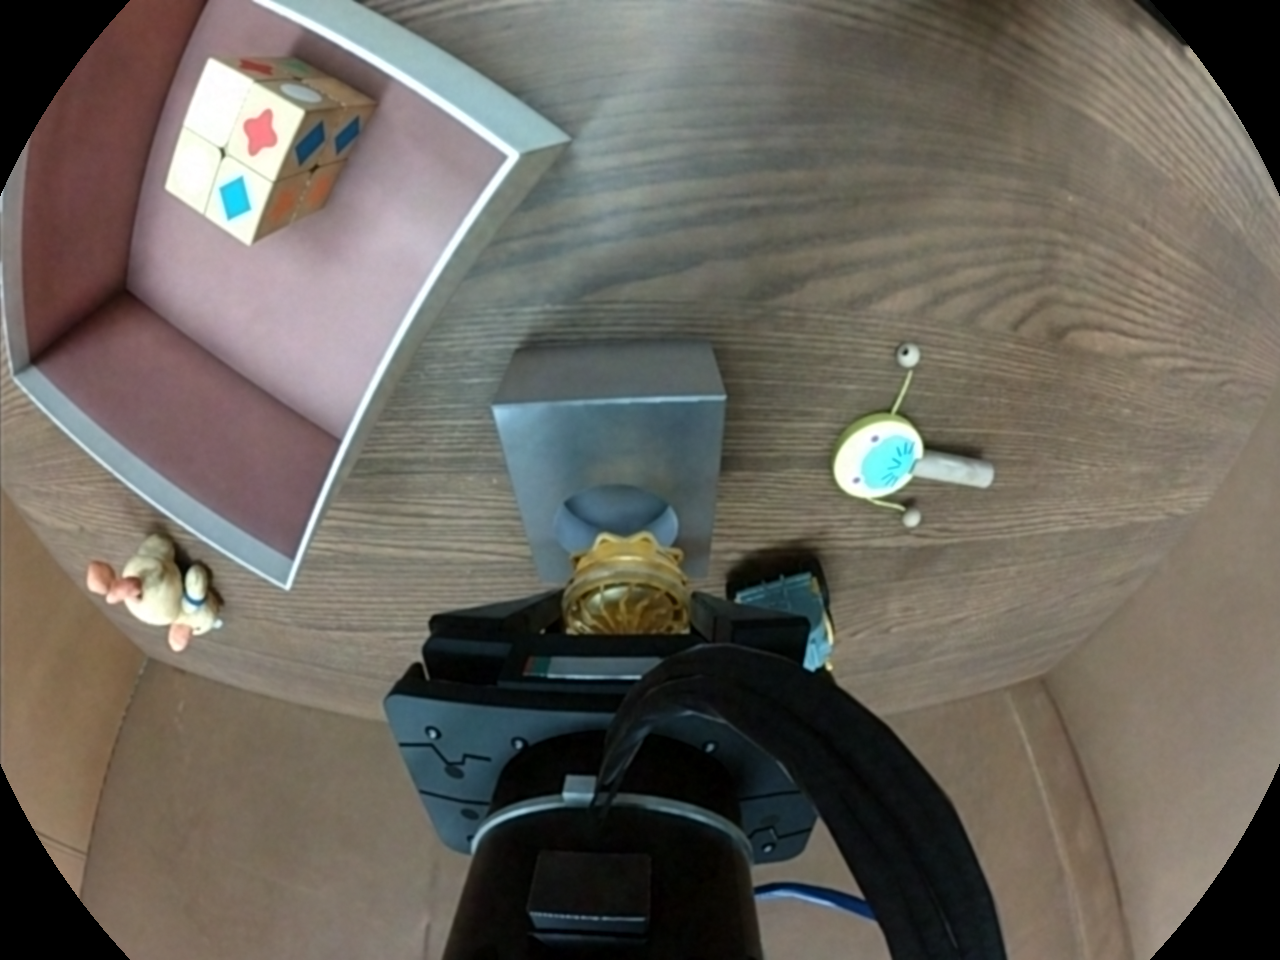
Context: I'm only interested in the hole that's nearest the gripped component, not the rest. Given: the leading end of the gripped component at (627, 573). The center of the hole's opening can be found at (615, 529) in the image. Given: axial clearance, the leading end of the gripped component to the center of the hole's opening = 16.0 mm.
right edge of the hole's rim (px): (678, 530)
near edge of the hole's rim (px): (615, 483)
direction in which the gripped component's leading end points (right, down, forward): [-0.01, -0.60, 0.80]
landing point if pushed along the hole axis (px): (627, 544)
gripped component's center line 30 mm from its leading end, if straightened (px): (627, 635)
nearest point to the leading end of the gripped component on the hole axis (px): (614, 559)
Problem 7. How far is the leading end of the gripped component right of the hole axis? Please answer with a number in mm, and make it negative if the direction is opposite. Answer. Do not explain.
5.4
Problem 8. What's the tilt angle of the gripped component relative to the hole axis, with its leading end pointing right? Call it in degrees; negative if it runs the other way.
0
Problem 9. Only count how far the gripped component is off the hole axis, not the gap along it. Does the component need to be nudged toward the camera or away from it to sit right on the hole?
Toward it
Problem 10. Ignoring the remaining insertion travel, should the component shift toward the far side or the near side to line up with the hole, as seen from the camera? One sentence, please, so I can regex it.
It should shift toward the near side.
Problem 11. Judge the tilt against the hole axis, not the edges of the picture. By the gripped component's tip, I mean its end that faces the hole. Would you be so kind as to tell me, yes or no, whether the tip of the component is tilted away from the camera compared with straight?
Yes
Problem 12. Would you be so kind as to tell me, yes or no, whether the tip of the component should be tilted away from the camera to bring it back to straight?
No
